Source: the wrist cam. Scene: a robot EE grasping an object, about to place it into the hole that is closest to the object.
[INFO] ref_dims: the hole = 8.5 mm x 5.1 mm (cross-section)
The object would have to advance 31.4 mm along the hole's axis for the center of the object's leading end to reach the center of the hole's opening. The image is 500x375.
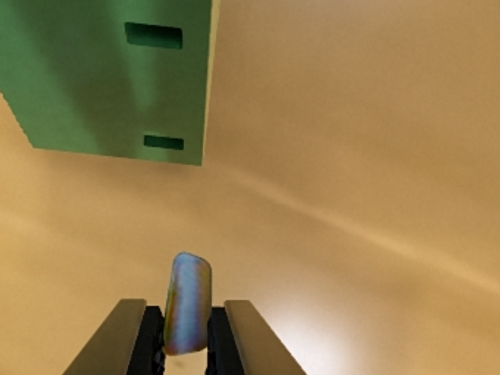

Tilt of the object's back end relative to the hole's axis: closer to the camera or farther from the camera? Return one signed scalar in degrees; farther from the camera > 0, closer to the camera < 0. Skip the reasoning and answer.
7

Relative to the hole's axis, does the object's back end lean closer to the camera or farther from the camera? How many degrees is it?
7° farther

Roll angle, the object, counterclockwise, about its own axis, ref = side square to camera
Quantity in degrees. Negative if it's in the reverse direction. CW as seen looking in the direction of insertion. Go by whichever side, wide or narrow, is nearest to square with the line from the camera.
-7

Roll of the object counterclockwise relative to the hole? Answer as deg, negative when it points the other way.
-8

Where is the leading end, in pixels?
x=192, y=253

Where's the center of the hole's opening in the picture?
x=154, y=36

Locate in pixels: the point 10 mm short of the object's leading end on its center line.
x=185, y=321

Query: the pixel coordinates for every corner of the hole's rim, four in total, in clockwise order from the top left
x=123, y=21, x=182, y=28, x=182, y=50, x=127, y=44

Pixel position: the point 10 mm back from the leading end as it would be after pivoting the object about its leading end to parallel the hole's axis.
x=185, y=321

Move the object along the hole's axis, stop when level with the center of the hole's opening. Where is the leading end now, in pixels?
x=214, y=45

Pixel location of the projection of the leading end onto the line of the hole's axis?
x=131, y=245
